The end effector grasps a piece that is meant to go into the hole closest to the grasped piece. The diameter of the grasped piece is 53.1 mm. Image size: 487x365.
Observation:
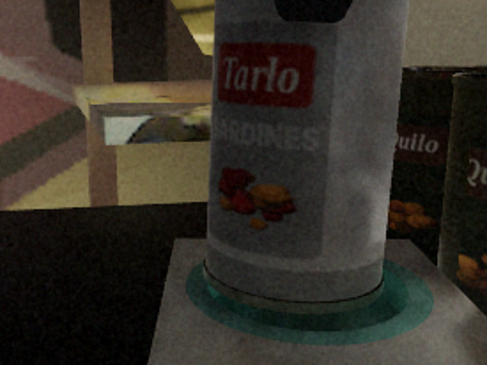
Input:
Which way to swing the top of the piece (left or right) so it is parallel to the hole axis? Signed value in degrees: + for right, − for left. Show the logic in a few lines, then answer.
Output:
Lower end at (291, 274)
50 mm back along its center line: (302, 108)
If it were straight, that would be at (296, 108)
The difference has a component of 5.5 px right
At about 3.58 px/mm, that's 5.5 / 3.58 = 1.5 mm
Its top leans asin(1.5 / 50) = 2° that way, so its lower end points left
=> -2
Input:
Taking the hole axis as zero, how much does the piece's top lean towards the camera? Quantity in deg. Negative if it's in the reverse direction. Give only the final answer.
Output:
-2
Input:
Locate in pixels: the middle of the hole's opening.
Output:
(305, 283)
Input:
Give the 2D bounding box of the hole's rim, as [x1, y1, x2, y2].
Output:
[207, 248, 408, 331]
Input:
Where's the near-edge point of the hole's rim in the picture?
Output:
(305, 330)
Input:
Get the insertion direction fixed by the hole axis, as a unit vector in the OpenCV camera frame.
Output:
[0.00, 0.98, 0.22]
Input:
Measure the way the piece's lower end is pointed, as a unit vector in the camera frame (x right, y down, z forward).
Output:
[-0.03, 0.98, 0.20]
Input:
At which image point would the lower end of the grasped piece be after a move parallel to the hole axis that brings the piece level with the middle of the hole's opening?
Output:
(291, 282)
